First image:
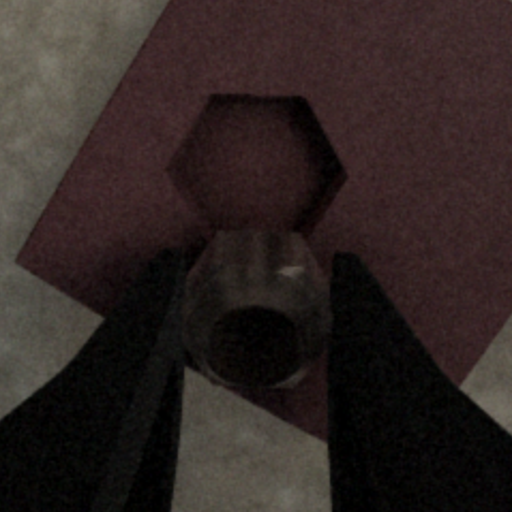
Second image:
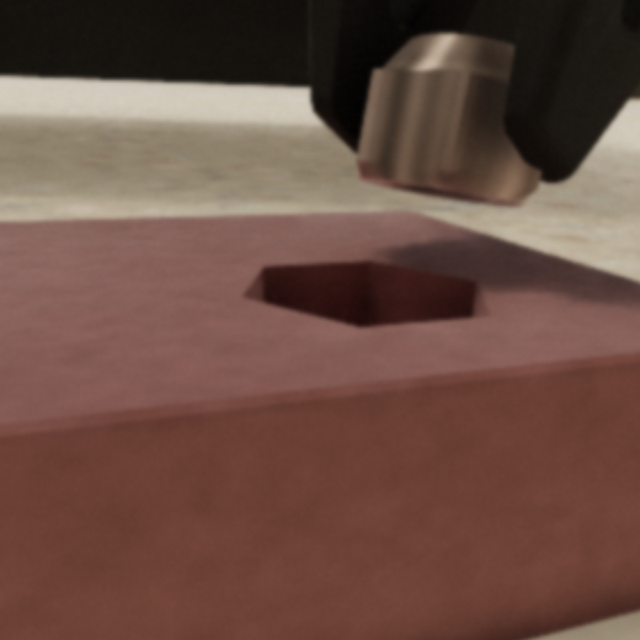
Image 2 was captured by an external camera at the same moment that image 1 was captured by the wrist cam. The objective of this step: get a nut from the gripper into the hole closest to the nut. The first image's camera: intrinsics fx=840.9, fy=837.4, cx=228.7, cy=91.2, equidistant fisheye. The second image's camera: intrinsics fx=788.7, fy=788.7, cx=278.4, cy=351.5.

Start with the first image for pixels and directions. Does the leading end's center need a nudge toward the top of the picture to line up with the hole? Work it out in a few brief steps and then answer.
Leading end at [256, 286], hole at [256, 173]
Gap along the axis ≈ 8.4 mm
Pushed straight in, it lands at [256, 269]
Its miss has a component of 96.3 px toward the bottom of the picture
Scale that way ≈ 6.46 px/mm
Offset = 96.3 / 6.46 = 14.9 mm
Answer: Yes
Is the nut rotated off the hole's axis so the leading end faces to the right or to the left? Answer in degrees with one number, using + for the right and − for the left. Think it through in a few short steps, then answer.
Leading end at [256, 286]
10 mm back along its center line: [255, 324]
If it were straight, that would be at [256, 310]
The difference has a component of 1.0 px to the left
At about 7.68 px/mm, that's 1.0 / 7.68 = 0.1 mm
Its rear end leans asin(0.1 / 10) = 1° that way, so its leading end points to the right
Answer: 1
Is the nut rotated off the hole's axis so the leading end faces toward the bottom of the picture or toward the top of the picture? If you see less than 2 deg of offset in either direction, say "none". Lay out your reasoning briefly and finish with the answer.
Leading end at [256, 286]
10 mm back along its center line: [255, 324]
If it were straight, that would be at [256, 310]
The difference has a component of 14.8 px toward the bottom of the picture
At about 7.08 px/mm, that's 14.8 / 7.08 = 2.1 mm
Its rear end leans asin(2.1 / 10) = 12° that way, so its leading end points toward the top of the picture
Answer: Up
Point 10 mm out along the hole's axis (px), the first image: [257, 186]
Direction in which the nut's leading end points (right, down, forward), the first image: [0.04, -0.29, 0.96]
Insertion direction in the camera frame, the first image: [0.03, -0.09, 1.00]
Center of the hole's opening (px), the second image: [366, 288]
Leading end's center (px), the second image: [439, 192]
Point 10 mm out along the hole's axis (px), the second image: [373, 189]
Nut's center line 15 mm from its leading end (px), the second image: [467, 55]
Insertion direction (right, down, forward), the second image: [-0.03, 0.95, 0.32]
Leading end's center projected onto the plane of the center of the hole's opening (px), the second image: [432, 265]
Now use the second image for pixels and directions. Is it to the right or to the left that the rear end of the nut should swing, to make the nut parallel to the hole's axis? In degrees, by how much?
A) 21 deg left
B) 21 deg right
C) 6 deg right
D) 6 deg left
D
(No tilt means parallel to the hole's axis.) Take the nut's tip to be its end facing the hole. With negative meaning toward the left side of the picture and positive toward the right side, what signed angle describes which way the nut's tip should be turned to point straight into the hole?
+6°
